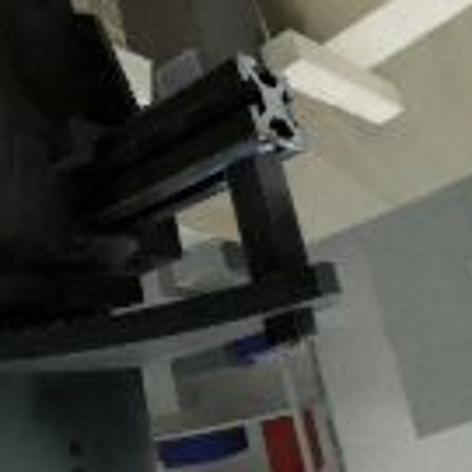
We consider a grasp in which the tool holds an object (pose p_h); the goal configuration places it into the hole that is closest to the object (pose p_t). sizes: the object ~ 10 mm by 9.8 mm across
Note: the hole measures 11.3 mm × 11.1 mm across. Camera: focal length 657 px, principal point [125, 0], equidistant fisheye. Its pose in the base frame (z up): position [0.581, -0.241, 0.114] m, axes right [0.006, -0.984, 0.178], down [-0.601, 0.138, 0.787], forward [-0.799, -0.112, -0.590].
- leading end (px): [135, 86]
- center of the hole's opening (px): [179, 82]
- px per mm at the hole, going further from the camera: 3.1
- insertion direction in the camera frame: [0.71, 0.32, 0.63]
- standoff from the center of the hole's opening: 1.57 cm
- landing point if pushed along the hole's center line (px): [183, 101]
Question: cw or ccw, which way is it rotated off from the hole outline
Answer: cw
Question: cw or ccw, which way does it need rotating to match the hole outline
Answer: ccw
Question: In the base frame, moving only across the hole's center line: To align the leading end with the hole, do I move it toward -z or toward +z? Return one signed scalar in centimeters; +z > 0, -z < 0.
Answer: -0.49
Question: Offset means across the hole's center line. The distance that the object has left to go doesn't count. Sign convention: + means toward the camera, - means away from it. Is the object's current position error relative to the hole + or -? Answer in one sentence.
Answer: The error is +.
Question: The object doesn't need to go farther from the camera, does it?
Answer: Yes, it does.
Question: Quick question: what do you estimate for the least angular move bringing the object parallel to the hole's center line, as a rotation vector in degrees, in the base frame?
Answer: [1, -1, 0]
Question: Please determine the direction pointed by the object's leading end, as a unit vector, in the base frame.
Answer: [-0.69, -0.73, 0.02]
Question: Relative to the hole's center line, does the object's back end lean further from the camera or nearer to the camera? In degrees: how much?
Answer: Can't tell exactly from this view: probably between 13 degrees nearer and 15 degrees further. A closer look or another angle would help.
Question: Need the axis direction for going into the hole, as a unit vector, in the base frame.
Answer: [-0.69, -0.72, 0.00]
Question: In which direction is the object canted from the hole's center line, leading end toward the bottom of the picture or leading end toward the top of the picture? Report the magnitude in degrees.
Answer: Unclear from this view: probably between 18 degrees up and 10 degrees down. I'd look again from closer, or from another side.
